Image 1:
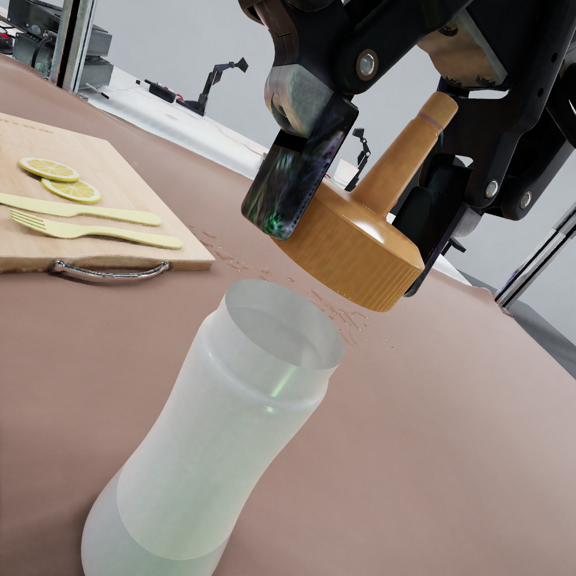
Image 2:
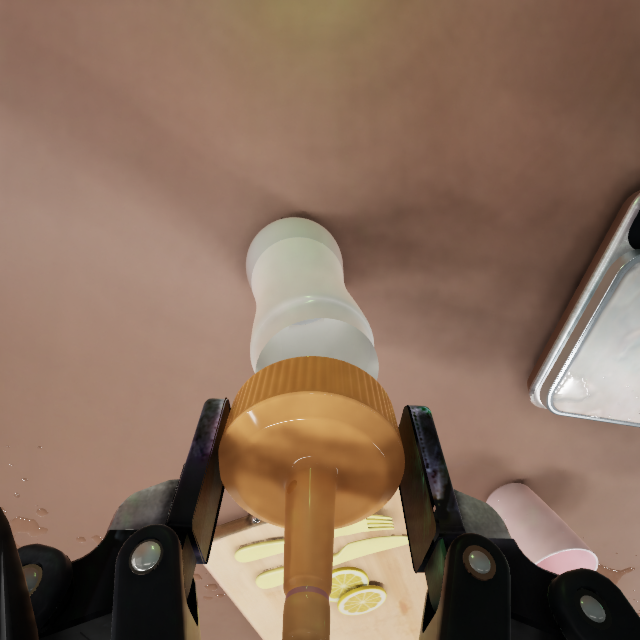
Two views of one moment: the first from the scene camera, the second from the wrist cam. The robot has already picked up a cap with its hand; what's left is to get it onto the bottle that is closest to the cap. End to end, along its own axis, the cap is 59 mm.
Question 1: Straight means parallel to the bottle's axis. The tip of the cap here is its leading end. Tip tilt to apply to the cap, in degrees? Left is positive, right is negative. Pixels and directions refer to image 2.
+7°
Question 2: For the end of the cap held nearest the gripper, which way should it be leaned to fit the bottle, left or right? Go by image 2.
right
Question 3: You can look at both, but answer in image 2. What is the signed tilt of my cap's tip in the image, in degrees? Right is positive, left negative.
7°
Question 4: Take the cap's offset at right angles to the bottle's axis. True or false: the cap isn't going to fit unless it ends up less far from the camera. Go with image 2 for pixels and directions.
True
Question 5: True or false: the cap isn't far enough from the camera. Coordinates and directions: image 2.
False
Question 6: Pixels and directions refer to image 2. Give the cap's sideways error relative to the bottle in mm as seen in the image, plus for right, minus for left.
-5.2 mm
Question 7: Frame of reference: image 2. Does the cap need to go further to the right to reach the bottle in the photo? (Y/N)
Y
